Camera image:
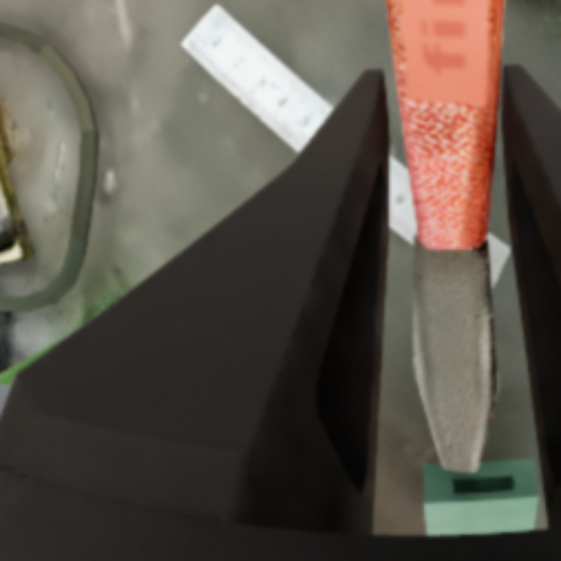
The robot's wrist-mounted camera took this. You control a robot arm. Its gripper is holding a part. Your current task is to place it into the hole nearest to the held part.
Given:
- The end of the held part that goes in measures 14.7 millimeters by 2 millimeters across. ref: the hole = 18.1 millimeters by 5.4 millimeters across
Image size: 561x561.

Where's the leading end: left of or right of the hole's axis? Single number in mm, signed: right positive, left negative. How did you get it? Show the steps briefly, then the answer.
Leading end at [459, 470], hole at [483, 485]
Gap along the axis ≈ 16.1 mm
Pushed straight in, it lands at [460, 495]
Its miss has a component of 22.7 px left
Scale that way ≈ 3.58 px/mm
Offset = 22.7 / 3.58 = 6.3 mm
Answer: -6.3

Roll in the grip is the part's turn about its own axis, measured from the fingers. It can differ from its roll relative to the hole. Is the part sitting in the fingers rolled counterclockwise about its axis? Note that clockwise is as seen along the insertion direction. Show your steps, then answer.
Across its leading end, its midline runs from [442, 467] to [477, 472]
Square in the fingers, that would run from [442, 470] to [477, 469]
So it's rolled about 12° clockwise
Answer: no

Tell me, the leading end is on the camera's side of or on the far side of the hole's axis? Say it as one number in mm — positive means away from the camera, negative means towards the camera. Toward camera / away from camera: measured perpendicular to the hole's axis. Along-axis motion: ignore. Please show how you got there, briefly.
Leading end at [459, 470], hole at [483, 485]
Gap along the axis ≈ 16.1 mm
Pushed straight in, it lands at [460, 495]
Its miss has a component of 9.7 px towards the camera
Scale that way ≈ 2.76 px/mm
Offset = 9.7 / 2.76 = 3.5 mm
Answer: -3.5

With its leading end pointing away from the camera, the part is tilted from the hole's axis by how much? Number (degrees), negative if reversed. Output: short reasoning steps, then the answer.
If it were straight, the part would be seen about 30° from end-on
It's seen about 26° from end-on
Its rear end leans 30 - 26 = 4° towards the camera, so its leading end points away from the camera
Answer: 4

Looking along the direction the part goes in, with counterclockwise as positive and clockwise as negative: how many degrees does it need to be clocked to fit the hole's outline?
13°

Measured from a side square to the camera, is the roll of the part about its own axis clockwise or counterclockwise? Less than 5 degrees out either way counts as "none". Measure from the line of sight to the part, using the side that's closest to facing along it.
clockwise
